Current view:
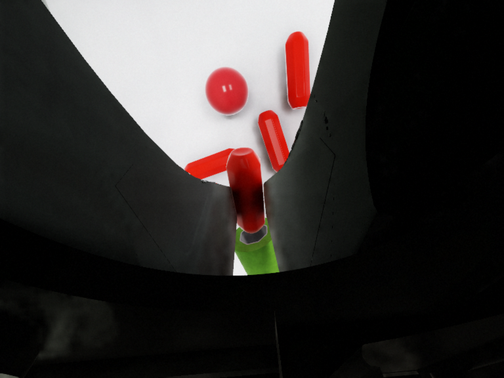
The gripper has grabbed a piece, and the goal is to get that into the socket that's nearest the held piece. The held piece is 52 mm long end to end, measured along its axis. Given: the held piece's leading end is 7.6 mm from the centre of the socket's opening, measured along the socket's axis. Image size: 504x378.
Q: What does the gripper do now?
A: Swing the piece's rear end 12° left and 13° farther from the camera, pivoting on its leading end. Shift the piece 1 mm left and 4 mm farther from the camera. Then slide it straight in.
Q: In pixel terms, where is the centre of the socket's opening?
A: (253, 233)
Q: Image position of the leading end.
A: (252, 227)
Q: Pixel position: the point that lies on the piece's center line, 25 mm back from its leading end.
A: (247, 195)
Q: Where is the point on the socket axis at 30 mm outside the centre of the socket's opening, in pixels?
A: (236, 196)
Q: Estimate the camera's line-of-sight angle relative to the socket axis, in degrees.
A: 54
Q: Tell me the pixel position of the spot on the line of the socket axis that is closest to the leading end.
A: (249, 224)
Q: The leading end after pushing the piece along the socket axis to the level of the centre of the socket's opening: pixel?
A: (256, 235)
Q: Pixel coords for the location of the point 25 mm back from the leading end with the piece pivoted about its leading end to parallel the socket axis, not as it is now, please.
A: (237, 194)
